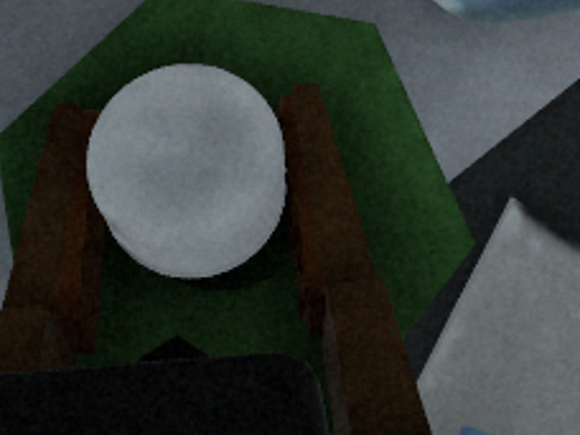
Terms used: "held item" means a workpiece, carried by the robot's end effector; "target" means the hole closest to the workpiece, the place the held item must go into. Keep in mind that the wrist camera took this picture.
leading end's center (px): (194, 183)
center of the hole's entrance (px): (221, 187)
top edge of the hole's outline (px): (221, 96)
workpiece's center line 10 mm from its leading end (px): (187, 163)
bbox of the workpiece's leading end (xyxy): [103, 98, 286, 279]
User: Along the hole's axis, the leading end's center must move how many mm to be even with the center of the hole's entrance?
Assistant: Unclear from nearly end-on: roughly 0 to 11 mm. A look from the side would help.
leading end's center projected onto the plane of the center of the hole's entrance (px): (198, 194)
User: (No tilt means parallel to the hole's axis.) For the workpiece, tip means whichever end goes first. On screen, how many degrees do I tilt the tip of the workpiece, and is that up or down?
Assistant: 3°, up
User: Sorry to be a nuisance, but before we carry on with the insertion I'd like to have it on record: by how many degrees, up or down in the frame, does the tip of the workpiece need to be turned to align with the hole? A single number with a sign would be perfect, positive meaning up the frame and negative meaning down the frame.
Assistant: +3°
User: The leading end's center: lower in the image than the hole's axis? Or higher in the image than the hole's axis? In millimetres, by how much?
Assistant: 1 mm lower
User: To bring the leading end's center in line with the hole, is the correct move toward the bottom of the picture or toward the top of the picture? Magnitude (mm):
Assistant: 1 mm up
